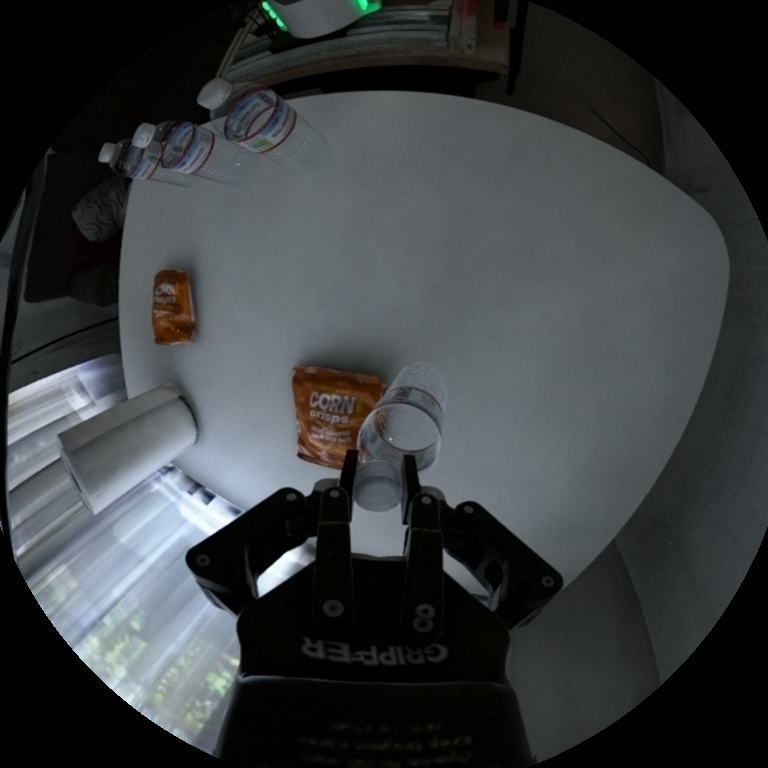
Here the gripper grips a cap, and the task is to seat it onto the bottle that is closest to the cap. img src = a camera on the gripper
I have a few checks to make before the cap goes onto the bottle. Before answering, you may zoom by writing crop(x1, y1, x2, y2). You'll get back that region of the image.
crop(330, 370, 460, 500)
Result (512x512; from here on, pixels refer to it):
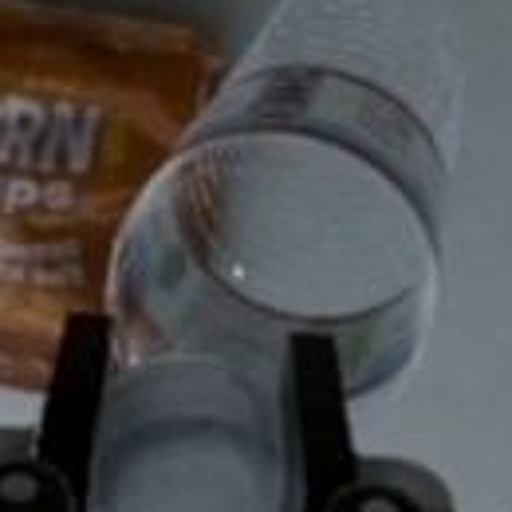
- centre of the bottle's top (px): (226, 398)
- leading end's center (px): (188, 430)
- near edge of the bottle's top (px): (255, 333)
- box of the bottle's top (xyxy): [142, 325, 312, 465]
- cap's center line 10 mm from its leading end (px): (188, 473)
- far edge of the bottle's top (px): (199, 458)
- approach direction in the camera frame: [0.25, -0.31, 0.92]
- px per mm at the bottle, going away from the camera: 4.6
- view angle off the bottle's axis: 39°
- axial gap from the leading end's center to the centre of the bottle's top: 2.34 cm
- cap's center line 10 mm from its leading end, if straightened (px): (168, 472)
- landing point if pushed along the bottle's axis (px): (226, 346)
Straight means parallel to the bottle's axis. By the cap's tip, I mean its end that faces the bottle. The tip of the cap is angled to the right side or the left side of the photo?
It is angled to the left side.
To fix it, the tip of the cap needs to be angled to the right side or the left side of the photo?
It needs to be angled to the right side.
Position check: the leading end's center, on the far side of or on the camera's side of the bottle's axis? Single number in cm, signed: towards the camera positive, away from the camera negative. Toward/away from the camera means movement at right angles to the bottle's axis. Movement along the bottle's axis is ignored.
1.02
